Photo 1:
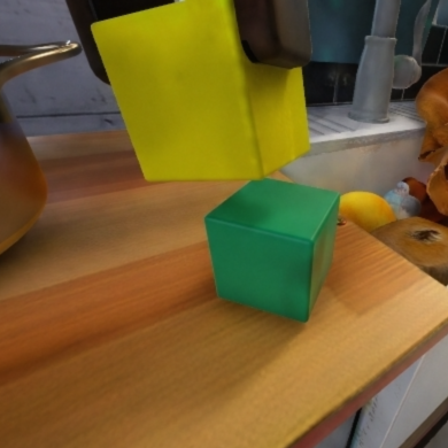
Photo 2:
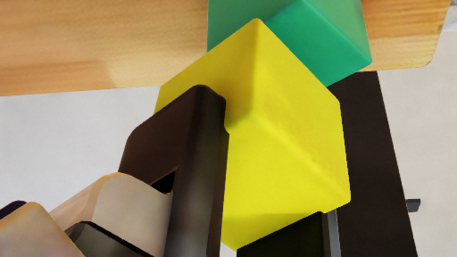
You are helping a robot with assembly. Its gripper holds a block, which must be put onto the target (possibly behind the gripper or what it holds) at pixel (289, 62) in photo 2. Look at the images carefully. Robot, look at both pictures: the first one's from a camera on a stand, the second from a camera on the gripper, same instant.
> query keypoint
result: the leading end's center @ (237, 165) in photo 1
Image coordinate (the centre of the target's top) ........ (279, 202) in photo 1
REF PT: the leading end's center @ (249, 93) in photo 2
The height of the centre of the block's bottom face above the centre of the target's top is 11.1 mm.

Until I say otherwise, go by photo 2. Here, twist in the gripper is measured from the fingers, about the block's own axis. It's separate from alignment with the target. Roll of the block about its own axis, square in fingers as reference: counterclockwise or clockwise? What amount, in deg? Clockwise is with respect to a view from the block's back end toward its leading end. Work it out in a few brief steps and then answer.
Across its leading end, its midline runs from (203, 122) to (301, 59)
Square in the fingers, that would run from (203, 123) to (301, 59)
So it's rolled about 1° clockwise
Answer: Clockwise, 1°
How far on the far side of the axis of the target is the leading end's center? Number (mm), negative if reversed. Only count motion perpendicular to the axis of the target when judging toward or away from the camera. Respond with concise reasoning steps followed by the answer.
Photo 2: leading end at (249, 93), target at (289, 62)
Photo 1: leading end at (237, 165), target at (279, 202)
Let g be the gap along the axis, d the offset away from photo 2's camera, and s the offset to the right in photo 2
s ≈ -9.7 mm
In photo 2 it looks 5.9 mm out along the axis: 0.76 g + 0.65 d + 0.03 s = 5.9
In photo 1 it looks 9.0 mm out along the axis: 0.88 g - 0.41 d + 0.23 s = 9.0
Solving: g = 11.1 mm, d = -3.5 mm
Answer: -3.5
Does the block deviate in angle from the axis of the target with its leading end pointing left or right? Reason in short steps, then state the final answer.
Leading end at (249, 93)
20 mm back along its center line: (245, 157)
If it were straight, that would be at (251, 170)
The difference has a component of 4.8 px left
At about 4.96 px/mm, that's 4.8 / 4.96 = 1.0 mm
Its back end leans asin(1.0 / 20) = 3° that way, so its leading end points right
Answer: Right
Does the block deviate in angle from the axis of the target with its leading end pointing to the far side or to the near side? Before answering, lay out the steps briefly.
If it were straight, the block would be seen about 52° from end-on
It's seen about 40° from end-on
Its back end leans 52 - 40 = 12° to the near side, so its leading end points to the far side
Answer: Far side
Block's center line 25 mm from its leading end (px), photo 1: (211, 47)
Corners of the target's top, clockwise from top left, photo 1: (201, 216), (256, 174), (341, 191), (312, 242)
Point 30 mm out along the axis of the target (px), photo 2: (298, 171)
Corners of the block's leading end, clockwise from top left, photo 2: (158, 85), (257, 13), (341, 100), (243, 156)
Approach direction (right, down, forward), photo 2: [0.00, -0.83, 0.56]
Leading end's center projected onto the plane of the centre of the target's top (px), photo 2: (248, 56)
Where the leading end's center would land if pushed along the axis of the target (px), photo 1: (241, 205)
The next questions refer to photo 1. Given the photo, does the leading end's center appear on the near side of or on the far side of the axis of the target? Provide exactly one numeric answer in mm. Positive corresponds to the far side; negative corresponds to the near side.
-1.0
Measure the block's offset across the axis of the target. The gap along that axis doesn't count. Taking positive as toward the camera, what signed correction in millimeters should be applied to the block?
-1.0 mm
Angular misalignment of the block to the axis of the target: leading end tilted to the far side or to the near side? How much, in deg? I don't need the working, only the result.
Near side, 10°
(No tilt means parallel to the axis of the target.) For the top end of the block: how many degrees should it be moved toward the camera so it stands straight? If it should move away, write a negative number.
+10°
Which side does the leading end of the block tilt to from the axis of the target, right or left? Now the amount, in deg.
Right, 8°
